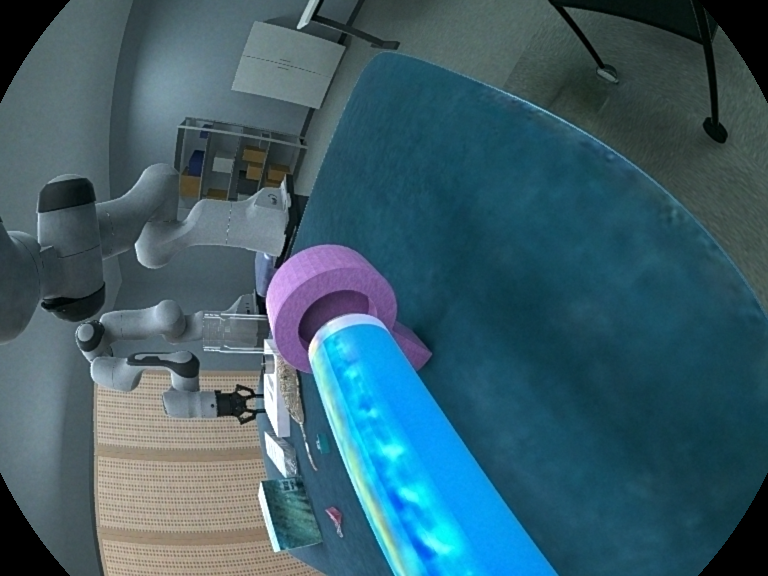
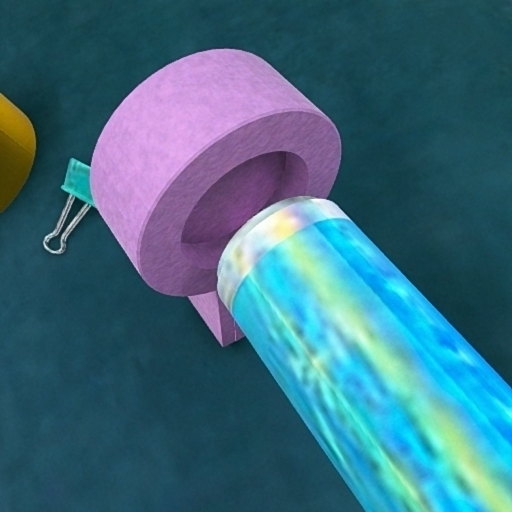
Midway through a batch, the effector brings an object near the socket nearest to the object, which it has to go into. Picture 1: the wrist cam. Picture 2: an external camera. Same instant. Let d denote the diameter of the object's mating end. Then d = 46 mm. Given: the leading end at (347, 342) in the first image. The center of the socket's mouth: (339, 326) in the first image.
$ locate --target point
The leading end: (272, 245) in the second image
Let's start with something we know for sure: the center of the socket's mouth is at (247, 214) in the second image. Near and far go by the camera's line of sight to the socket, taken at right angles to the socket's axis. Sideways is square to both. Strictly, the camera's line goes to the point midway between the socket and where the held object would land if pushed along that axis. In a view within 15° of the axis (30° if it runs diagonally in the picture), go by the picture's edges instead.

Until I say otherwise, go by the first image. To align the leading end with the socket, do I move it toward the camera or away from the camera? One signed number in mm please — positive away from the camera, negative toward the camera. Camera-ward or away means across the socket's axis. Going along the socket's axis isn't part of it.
-0.1
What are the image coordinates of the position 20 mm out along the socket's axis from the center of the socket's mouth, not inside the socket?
(351, 347)
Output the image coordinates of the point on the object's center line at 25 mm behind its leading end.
(361, 373)
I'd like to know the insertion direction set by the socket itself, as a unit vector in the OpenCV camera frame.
[-0.44, -0.47, 0.76]
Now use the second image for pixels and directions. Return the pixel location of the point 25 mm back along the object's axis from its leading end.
(319, 303)
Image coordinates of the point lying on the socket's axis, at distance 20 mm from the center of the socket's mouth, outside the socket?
(283, 256)
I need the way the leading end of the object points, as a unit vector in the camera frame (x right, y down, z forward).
[-0.53, -0.68, 0.50]
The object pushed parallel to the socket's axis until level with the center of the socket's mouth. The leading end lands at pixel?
(246, 214)
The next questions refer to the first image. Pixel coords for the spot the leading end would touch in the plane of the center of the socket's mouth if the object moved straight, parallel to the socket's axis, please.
(338, 327)
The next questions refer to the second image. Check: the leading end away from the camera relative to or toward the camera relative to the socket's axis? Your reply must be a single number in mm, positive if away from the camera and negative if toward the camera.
-0.5
